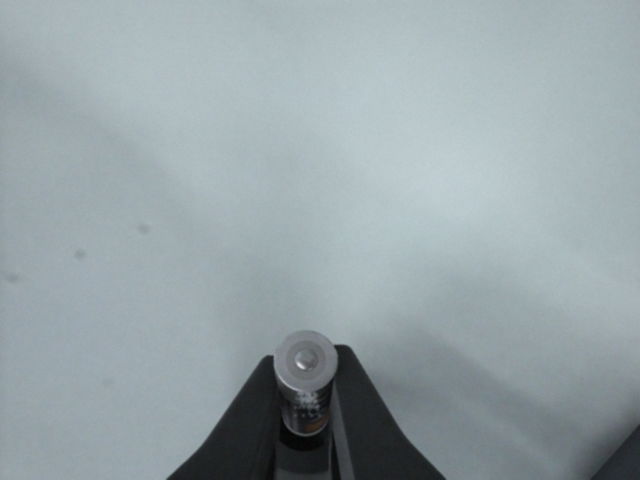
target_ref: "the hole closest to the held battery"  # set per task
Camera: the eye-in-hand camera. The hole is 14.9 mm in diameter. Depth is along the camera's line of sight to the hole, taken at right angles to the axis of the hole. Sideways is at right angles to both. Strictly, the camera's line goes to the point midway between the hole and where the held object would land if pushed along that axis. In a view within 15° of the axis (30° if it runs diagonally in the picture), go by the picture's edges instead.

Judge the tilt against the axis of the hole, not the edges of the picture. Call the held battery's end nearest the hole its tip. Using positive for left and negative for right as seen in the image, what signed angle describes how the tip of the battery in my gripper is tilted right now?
-4.5°

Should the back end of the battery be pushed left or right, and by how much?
Right, 4.5°

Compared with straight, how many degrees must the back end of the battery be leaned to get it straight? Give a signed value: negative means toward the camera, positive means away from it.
+19.0°

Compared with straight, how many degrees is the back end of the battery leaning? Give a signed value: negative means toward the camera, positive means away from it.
-19.0°
